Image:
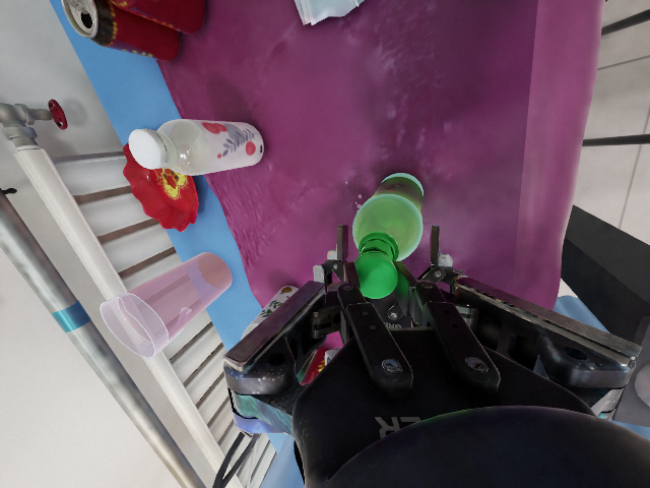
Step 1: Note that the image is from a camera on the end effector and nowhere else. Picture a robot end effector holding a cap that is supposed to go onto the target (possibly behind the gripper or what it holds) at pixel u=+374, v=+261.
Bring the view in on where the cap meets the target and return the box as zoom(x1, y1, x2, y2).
zoom(320, 210, 430, 320)
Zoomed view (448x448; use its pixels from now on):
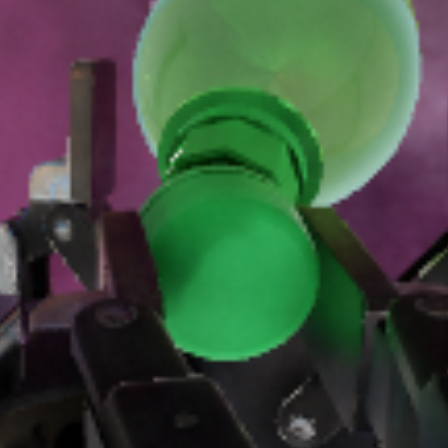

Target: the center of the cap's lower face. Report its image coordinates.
(214, 243)

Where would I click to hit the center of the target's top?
(220, 207)

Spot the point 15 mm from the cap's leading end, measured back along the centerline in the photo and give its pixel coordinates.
(229, 282)

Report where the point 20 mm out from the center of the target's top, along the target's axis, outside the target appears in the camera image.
(198, 266)

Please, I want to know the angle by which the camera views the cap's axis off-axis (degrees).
26°

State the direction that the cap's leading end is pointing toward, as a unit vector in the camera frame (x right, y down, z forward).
[0.03, -0.31, 0.95]

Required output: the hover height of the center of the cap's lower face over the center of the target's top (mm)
7.2 mm

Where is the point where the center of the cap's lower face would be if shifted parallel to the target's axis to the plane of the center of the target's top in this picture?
(222, 223)

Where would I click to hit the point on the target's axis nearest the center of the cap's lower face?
(213, 227)

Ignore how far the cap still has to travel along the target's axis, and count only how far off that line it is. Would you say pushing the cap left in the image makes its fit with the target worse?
No

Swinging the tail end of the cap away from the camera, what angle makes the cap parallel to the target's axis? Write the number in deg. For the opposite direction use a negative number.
13

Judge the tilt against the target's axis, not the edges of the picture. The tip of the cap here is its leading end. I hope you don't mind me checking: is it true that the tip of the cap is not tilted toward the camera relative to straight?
Yes

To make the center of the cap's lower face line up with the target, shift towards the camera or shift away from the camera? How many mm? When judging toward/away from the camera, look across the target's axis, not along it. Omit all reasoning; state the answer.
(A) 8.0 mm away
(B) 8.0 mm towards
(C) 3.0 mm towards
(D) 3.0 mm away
C

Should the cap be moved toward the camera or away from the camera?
toward the camera

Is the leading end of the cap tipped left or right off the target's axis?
left
